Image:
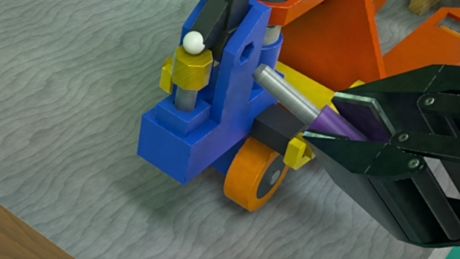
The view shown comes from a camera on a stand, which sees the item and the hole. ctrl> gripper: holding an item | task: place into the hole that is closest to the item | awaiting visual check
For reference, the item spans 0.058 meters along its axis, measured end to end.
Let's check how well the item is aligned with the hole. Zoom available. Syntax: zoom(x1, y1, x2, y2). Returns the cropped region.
zoom(220, 20, 330, 130)
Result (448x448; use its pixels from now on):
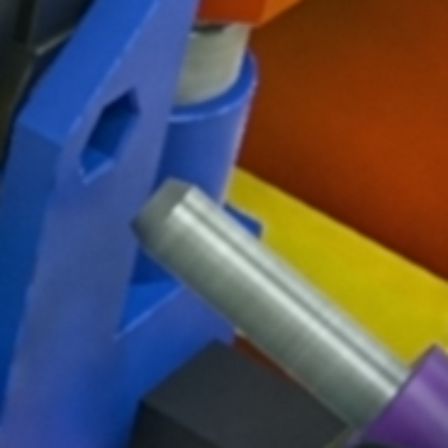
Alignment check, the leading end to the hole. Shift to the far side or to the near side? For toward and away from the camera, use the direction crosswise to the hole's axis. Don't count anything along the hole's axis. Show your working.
Leading end at x=148, y=201, hole at x=109, y=135
Gap along the axis ≈ 4.5 mm
Pushed straight in, it lands at x=111, y=179
Its miss has a component of 24.2 px to the far side
Scale that way ≈ 3.85 px/mm
Offset = 24.2 / 3.85 = 6.3 mm
Answer: Near side
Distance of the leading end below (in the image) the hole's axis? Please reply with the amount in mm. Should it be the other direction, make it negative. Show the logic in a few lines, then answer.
Leading end at x=148, y=201, hole at x=109, y=135
Gap along the axis ≈ 4.5 mm
Pushed straight in, it lands at x=111, y=179
Its miss has a component of 37.4 px toward the bottom of the picture
Scale that way ≈ 10.31 px/mm
Offset = 37.4 / 10.31 = 3.6 mm
Answer: 3.6
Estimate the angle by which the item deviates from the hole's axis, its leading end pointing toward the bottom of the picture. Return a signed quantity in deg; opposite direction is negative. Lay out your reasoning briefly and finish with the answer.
Leading end at x=148, y=201
30 mm back along its center line: x=382, y=399
If it were straight, that would be at x=405, y=349
The difference has a component of 55.3 px toward the bottom of the picture
At about 10.42 px/mm, that's 55.3 / 10.42 = 5.3 mm
Its back end leans asin(5.3 / 30) = 10° that way, so its leading end points toward the top of the picture
Answer: -10
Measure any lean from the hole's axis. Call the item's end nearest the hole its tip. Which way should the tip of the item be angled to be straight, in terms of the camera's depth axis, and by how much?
Away from the camera, 20°
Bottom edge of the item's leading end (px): x=125, y=229
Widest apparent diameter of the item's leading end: 73 px
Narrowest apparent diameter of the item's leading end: 1 px
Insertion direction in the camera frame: [-0.80, -0.50, 0.35]
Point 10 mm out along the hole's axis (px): x=193, y=183
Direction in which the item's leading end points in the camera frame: [-0.76, -0.65, -0.01]
